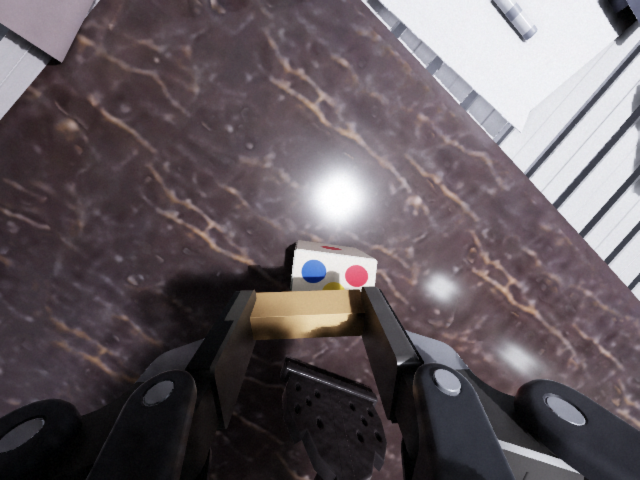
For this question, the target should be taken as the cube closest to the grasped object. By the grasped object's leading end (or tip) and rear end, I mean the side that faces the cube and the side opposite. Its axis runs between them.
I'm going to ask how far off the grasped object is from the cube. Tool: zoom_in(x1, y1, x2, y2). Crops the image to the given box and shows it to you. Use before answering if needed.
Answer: zoom_in(200, 170, 440, 410)
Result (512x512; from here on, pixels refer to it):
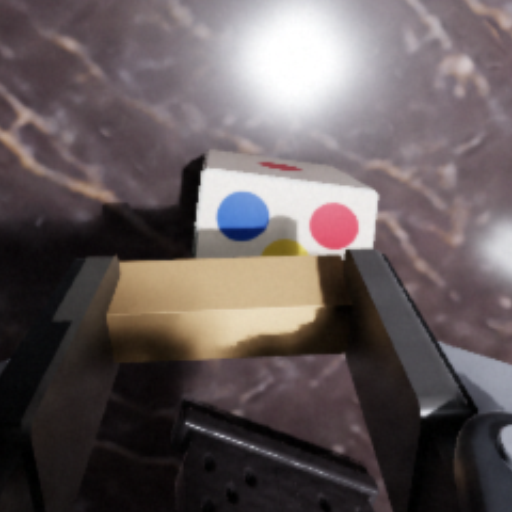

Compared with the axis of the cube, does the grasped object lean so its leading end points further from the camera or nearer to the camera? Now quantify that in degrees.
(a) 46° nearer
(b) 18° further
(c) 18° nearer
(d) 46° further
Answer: c

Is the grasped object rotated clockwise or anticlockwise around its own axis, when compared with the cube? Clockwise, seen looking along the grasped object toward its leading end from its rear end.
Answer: anticlockwise

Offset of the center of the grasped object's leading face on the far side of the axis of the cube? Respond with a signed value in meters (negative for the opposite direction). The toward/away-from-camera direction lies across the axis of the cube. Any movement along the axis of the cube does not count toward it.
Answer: -0.0142

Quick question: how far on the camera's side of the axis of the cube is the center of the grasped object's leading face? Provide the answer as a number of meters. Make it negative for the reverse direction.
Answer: 0.0142

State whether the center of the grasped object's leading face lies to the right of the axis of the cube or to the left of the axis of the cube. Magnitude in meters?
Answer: left, 0.0133 m

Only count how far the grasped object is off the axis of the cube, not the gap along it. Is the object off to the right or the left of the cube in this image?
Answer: The left
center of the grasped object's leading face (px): [230, 281]
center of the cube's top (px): [281, 265]
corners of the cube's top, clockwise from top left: [194, 170], [380, 181], [362, 353], [183, 348]
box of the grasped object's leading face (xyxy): [115, 253, 339, 308]
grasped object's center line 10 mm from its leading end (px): [232, 316]
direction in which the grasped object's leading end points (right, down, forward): [-0.08, -0.41, 0.91]
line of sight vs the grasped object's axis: 41°
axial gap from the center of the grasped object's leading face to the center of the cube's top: 0.0366 m
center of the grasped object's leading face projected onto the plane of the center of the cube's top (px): [227, 231]
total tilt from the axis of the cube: 18°
